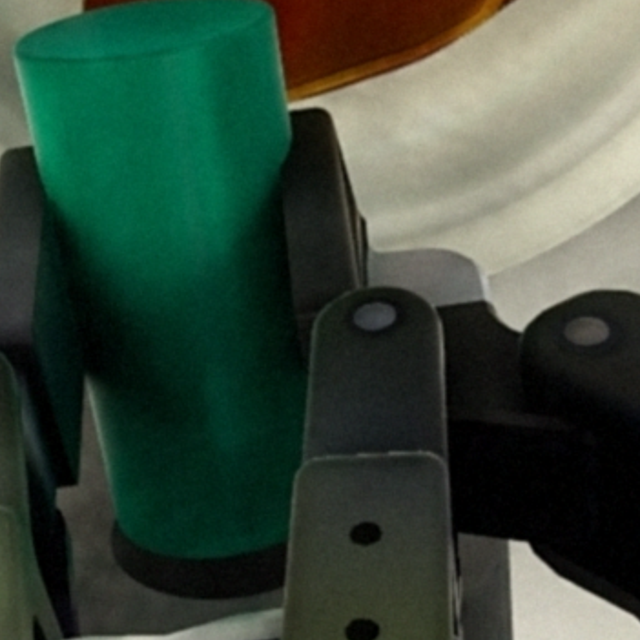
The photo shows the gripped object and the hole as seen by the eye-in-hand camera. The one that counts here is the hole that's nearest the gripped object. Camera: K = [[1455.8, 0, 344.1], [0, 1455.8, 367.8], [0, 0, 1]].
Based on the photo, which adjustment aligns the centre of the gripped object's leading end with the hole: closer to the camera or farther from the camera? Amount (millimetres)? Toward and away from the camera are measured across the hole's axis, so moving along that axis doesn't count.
Closer, 0.3 mm
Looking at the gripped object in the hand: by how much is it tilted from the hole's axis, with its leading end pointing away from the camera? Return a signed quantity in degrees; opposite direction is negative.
-4
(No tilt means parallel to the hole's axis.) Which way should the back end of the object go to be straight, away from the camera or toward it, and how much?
Toward the camera, 4 degrees.
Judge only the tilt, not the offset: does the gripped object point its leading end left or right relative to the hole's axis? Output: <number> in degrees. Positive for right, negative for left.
+1
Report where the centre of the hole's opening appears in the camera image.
[235, 520]
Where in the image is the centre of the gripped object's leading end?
[229, 496]
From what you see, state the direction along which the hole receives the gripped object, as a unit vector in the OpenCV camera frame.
[0.09, 0.87, 0.49]
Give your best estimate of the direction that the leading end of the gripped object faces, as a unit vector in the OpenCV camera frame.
[0.12, 0.89, 0.43]
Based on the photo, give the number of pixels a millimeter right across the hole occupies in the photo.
7.9
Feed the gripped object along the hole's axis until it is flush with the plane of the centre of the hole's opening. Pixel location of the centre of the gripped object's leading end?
[233, 519]
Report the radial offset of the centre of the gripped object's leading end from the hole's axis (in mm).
0.4 mm
